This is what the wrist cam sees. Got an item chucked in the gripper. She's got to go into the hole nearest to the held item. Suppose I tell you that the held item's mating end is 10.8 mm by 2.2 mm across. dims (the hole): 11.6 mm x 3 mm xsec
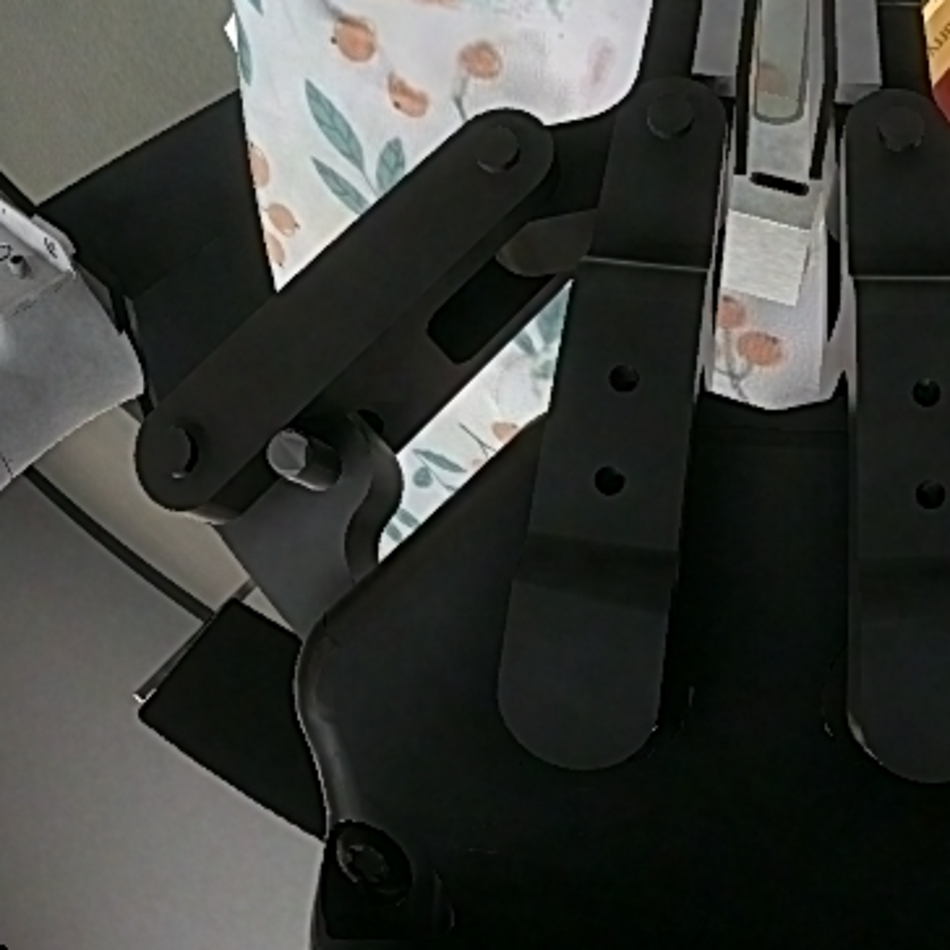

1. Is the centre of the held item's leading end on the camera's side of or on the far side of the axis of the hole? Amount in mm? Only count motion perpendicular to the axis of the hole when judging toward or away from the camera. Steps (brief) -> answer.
Leading end at x=775, y=122, hole at x=779, y=183
Gap along the axis ≈ 29.3 mm
Pushed straight in, it lands at x=769, y=190
Its miss has a component of 7.3 px towards the camera
Scale that way ≈ 3.76 px/mm
Offset = 7.3 / 3.76 = 1.9 mm
So: Camera's side, 1.9 mm
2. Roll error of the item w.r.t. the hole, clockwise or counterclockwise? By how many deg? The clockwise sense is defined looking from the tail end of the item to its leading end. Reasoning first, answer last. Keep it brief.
Across its leading end, its midline runs from x=756, y=121 to x=795, y=123
Matched to the hole, that would run from x=757, y=118 to x=794, y=127
So it's rolled about 13° counterclockwise
So: Counterclockwise, 13°
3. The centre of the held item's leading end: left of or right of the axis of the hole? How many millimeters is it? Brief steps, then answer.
Leading end at x=775, y=122, hole at x=779, y=183
Gap along the axis ≈ 29.3 mm
Pushed straight in, it lands at x=769, y=190
Its miss has a component of 8.9 px left
Scale that way ≈ 4.29 px/mm
Offset = 8.9 / 4.29 = 2.1 mm
So: Left, 2.1 mm
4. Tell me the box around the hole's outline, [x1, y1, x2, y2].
[755, 173, 804, 193]
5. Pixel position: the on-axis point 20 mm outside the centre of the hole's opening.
x=784, y=139
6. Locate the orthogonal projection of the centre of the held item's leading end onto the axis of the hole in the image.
x=786, y=115
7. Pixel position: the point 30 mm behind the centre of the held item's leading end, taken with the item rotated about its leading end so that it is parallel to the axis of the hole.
x=784, y=30
